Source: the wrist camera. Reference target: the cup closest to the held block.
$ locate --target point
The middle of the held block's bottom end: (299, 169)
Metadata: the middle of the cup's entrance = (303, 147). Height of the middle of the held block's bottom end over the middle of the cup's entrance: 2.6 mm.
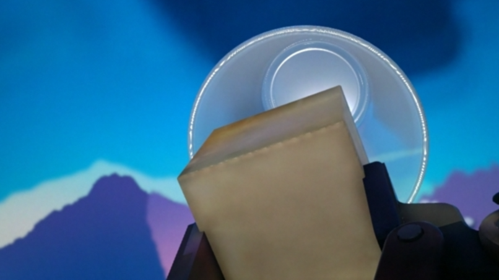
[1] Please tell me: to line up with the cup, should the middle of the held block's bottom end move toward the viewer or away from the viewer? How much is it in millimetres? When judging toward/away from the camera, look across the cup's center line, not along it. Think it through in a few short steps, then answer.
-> Leading end at (299, 169), cup at (303, 147)
Gap along the axis ≈ 2.6 mm
Pushed straight in, it lands at (300, 167)
Its miss has a component of 19.8 px away from the viewer
Scale that way ≈ 2.55 px/mm
Offset = 19.8 / 2.55 = 7.8 mm
=> toward, 7.8 mm

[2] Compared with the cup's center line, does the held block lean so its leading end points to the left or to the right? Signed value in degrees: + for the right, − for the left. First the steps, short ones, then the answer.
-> Leading end at (299, 169)
50 mm back along its center line: (289, 230)
If it were straight, that would be at (288, 225)
The difference has a component of 1.6 px to the right
At about 3.58 px/mm, that's 1.6 / 3.58 = 0.4 mm
Its tail end leans asin(0.4 / 50) = 0° that way
=> 0

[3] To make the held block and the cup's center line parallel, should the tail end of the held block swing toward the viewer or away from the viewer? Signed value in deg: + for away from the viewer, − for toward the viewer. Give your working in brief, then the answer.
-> Leading end at (299, 169)
50 mm back along its center line: (289, 230)
If it were straight, that would be at (288, 225)
The difference has a component of 5.1 px away from the viewer
At about 3.3 px/mm, that's 5.1 / 3.3 = 1.5 mm
Its tail end leans asin(1.5 / 50) = 2° that way, so its leading end points toward the viewer
=> -2
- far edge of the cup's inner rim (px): (283, 251)
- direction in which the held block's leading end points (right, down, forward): [0.14, -0.22, 0.96]
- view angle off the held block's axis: 20°
